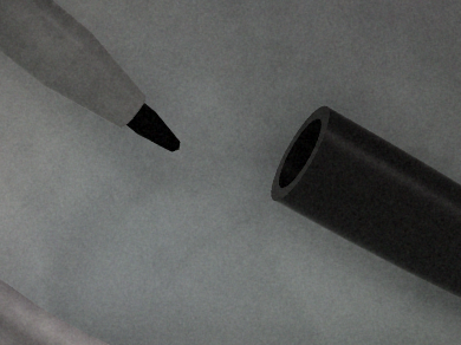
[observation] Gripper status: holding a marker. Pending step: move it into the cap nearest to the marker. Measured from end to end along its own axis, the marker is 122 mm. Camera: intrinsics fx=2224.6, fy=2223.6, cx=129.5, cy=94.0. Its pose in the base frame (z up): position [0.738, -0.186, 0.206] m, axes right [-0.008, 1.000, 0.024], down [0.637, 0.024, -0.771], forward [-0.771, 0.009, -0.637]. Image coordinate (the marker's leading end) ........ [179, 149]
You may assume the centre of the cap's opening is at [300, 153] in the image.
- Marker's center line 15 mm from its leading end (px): [81, 69]
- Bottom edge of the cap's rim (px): [280, 187]
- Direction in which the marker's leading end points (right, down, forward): [0.77, 0.62, 0.17]
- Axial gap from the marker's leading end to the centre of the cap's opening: 13.3 mm
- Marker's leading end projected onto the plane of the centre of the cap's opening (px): [274, 202]
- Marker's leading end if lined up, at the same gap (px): [205, 99]
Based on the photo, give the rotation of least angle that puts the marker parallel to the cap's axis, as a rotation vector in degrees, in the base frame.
[8, 2, 6]
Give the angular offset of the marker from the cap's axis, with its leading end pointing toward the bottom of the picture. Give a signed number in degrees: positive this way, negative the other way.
+9.8
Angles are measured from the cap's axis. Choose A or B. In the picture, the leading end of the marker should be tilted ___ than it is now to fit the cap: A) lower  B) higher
B
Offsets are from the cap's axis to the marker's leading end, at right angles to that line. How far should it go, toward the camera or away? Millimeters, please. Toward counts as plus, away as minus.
-0.8 mm
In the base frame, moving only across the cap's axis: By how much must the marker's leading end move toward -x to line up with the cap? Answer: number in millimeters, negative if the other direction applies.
+4.4
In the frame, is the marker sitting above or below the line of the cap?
Below
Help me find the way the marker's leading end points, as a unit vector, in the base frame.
[0.26, 0.78, -0.57]
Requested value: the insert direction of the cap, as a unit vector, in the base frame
[0.16, 0.87, -0.46]
